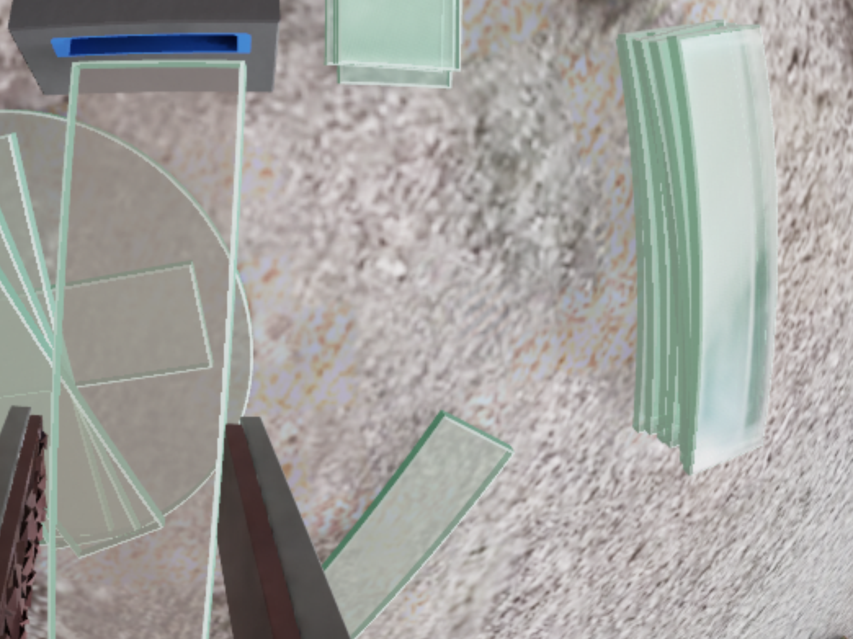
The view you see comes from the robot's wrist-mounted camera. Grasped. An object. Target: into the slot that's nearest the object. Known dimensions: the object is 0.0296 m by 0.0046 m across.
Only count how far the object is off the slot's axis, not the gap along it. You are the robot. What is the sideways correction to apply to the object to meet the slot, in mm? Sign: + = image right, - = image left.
-1.5 mm

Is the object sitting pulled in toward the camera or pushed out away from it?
Pulled in toward the camera, 1.9 mm.

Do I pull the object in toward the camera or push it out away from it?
Push it out away from the camera, 1.9 mm.

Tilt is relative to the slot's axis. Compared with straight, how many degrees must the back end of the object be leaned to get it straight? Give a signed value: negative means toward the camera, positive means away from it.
-13.7°
